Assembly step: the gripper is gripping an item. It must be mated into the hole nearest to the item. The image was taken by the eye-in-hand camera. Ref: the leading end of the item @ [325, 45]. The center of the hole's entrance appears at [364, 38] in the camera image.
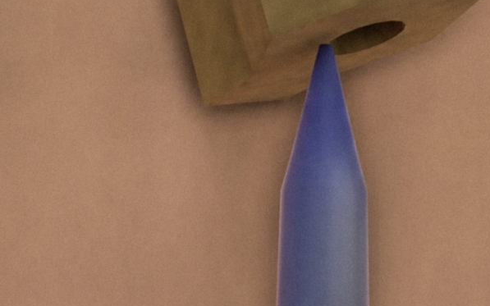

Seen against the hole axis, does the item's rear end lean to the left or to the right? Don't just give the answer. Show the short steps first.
Leading end at [325, 45]
20 mm back along its center line: [323, 231]
If it were straight, that would be at [381, 223]
The difference has a component of 57.4 px to the left
At about 9.61 px/mm, that's 57.4 / 9.61 = 6.0 mm
Its rear end leans asin(6.0 / 20) = 17° that way, so its leading end points to the right
Answer: Left
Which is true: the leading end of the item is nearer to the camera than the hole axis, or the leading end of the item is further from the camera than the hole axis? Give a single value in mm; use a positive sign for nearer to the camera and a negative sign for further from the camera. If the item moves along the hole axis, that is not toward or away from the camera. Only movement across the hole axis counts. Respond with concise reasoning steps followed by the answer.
Leading end at [325, 45], hole at [364, 38]
Gap along the axis ≈ 0.9 mm
Pushed straight in, it lands at [323, 37]
Its miss has a component of 13.5 px nearer to the camera
Scale that way ≈ 2.34 px/mm
Offset = 13.5 / 2.34 = 5.8 mm
Answer: 5.8
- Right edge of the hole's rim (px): [405, 25]
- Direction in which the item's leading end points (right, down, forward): [0.01, -0.98, 0.20]
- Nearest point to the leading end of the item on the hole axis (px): [366, 46]
